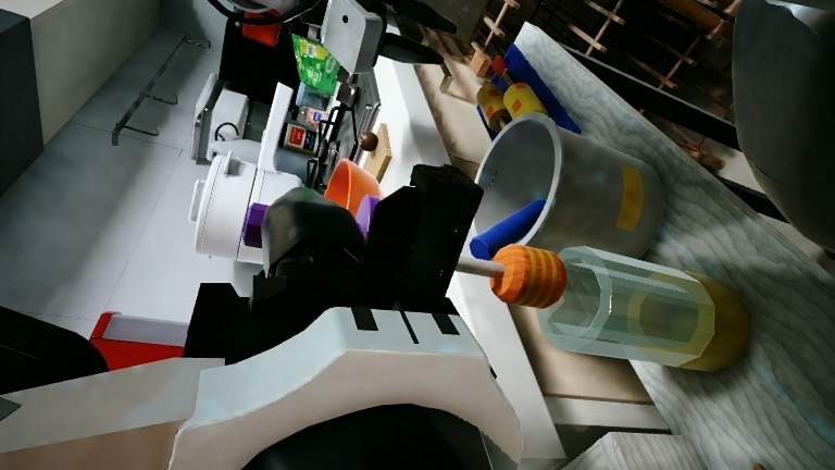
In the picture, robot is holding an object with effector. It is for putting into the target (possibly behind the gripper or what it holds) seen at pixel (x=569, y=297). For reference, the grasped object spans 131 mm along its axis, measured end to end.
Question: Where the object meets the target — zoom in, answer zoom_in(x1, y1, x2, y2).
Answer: zoom_in(400, 170, 630, 400)
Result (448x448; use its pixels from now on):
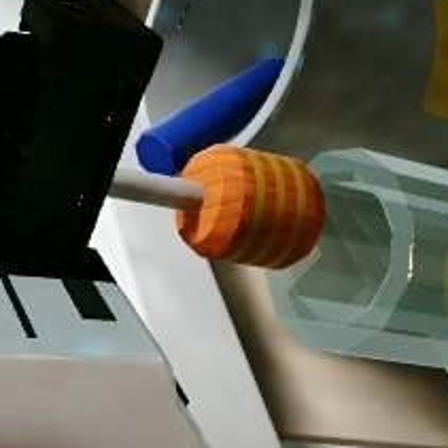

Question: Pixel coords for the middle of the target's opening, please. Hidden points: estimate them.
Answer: [331, 248]

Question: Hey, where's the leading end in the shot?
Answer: [296, 216]

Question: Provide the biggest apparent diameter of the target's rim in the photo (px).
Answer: 152 px

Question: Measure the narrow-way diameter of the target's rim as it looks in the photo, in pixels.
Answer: 108 px

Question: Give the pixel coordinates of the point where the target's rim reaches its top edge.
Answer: [344, 172]

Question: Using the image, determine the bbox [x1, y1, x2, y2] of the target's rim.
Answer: [280, 174, 389, 324]

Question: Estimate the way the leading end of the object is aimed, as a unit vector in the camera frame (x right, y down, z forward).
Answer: [0.94, 0.19, 0.28]

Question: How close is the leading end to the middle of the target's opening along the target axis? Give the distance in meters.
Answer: 0.0065 m

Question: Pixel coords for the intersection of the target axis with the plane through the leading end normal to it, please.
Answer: [308, 243]

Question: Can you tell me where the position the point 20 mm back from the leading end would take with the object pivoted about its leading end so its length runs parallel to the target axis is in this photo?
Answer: [225, 201]

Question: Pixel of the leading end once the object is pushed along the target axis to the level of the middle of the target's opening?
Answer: [318, 221]

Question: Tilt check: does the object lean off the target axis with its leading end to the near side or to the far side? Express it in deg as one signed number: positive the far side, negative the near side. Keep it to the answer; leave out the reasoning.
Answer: -5

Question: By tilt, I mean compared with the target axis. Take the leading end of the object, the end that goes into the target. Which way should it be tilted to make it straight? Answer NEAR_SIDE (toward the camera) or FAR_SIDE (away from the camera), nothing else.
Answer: FAR_SIDE

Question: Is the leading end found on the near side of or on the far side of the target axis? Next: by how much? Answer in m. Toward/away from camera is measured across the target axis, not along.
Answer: Far side, 0.0056 m

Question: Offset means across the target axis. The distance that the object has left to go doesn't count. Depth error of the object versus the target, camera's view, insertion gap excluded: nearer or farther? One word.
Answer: farther

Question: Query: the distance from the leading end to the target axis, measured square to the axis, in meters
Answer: 0.0079 m
